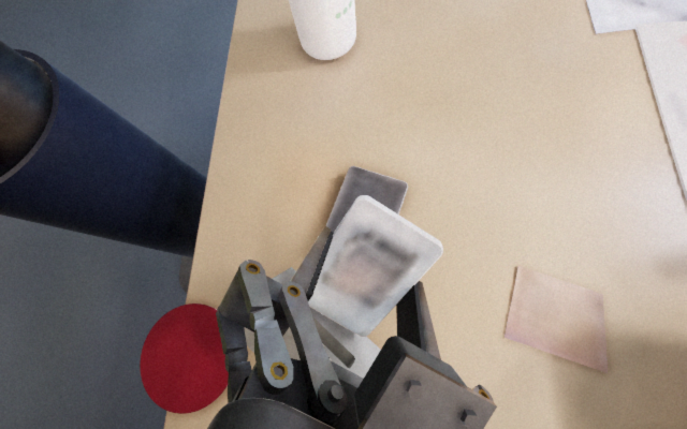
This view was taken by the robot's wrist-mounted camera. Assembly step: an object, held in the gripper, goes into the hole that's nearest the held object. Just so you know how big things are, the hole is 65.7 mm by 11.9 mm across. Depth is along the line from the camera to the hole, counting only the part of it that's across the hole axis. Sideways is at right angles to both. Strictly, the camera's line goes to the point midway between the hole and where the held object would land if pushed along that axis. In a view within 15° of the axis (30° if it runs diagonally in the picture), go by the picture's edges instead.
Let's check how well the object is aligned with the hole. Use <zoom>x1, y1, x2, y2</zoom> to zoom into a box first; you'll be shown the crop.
<zoom>220, 190, 440, 410</zoom>
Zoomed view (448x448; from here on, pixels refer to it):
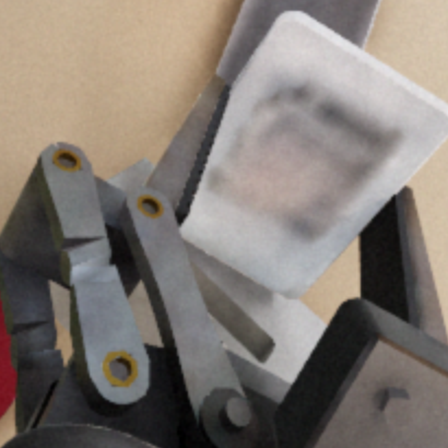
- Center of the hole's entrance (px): (200, 286)
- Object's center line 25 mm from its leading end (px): (258, 209)
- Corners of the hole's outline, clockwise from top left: (124, 229), (144, 215), (278, 344), (263, 366)
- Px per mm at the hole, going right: 2.9
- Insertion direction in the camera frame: [-0.49, 0.77, 0.42]
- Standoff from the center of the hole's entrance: 9 mm
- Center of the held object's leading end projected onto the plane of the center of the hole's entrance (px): (211, 270)

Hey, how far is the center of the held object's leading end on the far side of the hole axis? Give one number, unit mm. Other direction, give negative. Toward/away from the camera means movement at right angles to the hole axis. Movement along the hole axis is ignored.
10

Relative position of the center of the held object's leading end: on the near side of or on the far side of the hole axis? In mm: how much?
Far side, 10 mm

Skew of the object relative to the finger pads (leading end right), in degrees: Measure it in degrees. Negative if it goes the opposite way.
-0.5

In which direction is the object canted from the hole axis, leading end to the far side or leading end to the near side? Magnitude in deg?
Near side, 0.6°

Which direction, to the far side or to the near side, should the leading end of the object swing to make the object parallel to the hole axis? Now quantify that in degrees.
Far side, 0.6°

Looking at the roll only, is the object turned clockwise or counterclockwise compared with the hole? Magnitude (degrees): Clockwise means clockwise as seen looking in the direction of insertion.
Counterclockwise, 19.5°

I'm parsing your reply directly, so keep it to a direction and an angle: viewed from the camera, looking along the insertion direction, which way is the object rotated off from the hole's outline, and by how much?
counterclockwise 19.5°
